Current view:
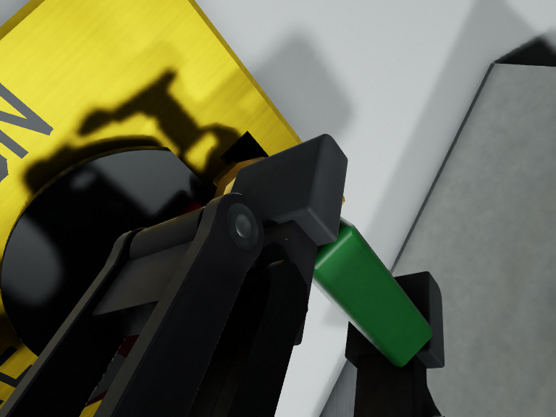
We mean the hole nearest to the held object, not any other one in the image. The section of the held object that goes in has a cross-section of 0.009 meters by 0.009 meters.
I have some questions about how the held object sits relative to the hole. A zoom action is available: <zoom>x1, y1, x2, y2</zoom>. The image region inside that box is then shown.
<zoom>160, 90, 320, 250</zoom>
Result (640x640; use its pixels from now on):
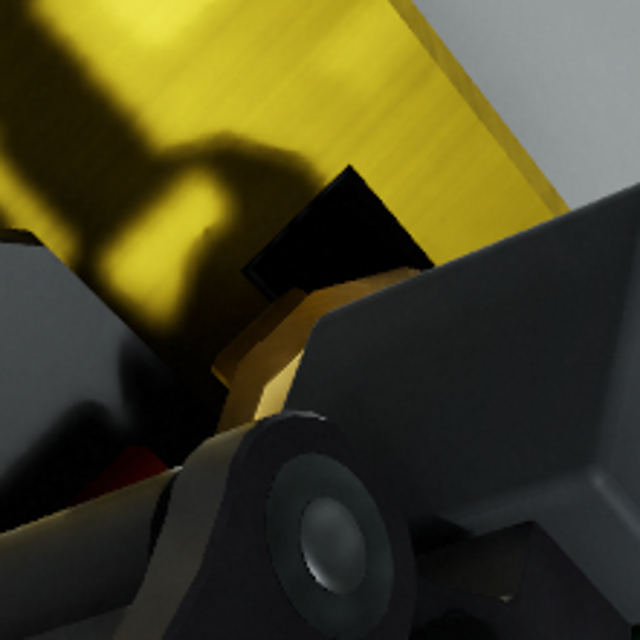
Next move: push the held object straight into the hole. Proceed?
Not yet. Shift the held object 6.0 mm right and 5.9 mm toward the top of the picture. Then push it straight in.
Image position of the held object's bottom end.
(277, 356)
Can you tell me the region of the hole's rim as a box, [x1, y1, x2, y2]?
[250, 173, 429, 363]
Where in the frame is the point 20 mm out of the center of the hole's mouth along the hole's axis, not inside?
(450, 336)
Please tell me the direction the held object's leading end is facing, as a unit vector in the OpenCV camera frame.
[-0.42, -0.33, 0.84]
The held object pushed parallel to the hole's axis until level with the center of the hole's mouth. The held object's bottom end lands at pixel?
(272, 352)
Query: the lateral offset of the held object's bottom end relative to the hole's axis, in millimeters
8.4
